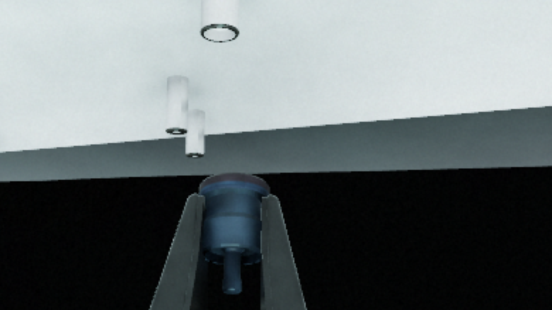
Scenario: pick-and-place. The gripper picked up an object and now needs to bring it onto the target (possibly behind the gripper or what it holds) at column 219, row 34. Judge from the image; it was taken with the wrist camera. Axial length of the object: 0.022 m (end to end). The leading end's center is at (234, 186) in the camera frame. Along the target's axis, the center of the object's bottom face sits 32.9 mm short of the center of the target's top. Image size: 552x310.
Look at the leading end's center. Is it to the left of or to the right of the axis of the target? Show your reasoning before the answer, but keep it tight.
Leading end at (234, 186), target at (219, 34)
Gap along the axis ≈ 32.9 mm
Pushed straight on, it lands at (236, 32)
Its miss has a component of 17.1 px to the right
Scale that way ≈ 4.72 px/mm
Offset = 17.1 / 4.72 = 3.6 mm
So: right
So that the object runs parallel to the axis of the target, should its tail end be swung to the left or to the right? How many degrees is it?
1 degree right
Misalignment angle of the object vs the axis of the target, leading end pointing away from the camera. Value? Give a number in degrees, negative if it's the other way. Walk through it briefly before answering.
If it were straight, the object would be seen about 81° from end-on
It's seen about 66° from end-on
Its tail end leans 81 - 66 = 15° nearer to the camera, so its leading end points further from the camera
So: 15
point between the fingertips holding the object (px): (237, 212)
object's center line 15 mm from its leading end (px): (232, 257)
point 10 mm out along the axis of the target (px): (218, 80)
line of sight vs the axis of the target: 66 degrees
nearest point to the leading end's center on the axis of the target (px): (216, 187)
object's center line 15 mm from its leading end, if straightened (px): (233, 261)
